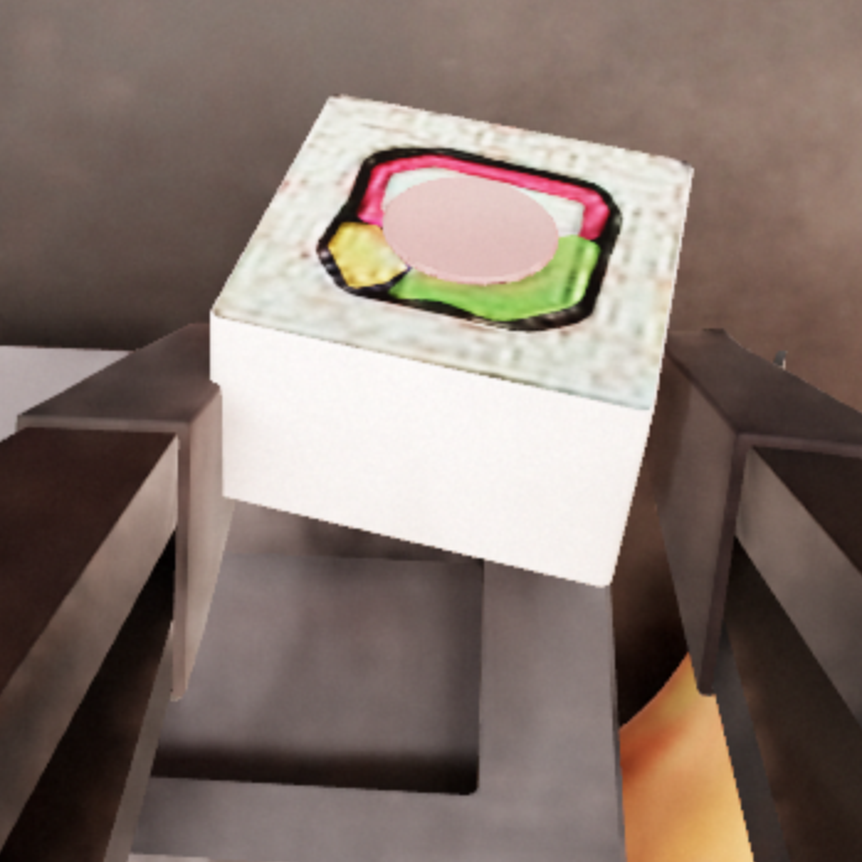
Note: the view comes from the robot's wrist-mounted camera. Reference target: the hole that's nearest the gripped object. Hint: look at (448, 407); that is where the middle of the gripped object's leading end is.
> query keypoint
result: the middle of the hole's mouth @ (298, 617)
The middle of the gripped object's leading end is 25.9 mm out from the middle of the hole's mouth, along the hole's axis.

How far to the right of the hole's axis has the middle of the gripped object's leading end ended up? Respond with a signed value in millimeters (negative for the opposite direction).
15.8
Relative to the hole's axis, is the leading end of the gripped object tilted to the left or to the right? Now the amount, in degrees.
Left, 4.8°
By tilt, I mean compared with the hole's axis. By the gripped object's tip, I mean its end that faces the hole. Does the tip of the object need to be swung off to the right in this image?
Yes.
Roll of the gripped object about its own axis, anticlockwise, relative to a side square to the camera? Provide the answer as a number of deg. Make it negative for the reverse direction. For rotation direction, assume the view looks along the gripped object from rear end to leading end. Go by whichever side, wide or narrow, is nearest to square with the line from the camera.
-7.2
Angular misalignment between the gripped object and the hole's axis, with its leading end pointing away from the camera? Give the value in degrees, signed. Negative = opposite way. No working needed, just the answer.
-0.3
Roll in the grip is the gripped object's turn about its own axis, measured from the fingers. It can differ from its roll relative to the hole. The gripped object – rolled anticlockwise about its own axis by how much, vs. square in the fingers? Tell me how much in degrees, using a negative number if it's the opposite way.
-11.6
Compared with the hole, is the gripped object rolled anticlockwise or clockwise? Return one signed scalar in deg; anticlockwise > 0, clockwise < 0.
-10.2
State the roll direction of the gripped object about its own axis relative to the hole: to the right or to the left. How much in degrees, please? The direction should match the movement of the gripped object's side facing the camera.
Left, 10.2°
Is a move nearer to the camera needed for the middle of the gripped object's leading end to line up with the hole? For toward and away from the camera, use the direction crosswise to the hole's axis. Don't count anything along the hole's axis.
Yes
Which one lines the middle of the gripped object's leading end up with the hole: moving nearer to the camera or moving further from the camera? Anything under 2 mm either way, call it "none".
Nearer
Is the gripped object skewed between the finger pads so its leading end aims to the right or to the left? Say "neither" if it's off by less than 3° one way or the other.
neither
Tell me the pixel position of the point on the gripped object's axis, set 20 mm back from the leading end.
(469, 244)
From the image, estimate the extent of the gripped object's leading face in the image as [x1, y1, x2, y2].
[206, 259, 654, 595]
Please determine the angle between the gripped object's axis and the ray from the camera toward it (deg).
47.4°
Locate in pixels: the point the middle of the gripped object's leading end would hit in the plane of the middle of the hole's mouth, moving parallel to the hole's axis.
(445, 580)
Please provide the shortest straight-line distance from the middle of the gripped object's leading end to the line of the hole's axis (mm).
16.4 mm
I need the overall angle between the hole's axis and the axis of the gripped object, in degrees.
4.8°
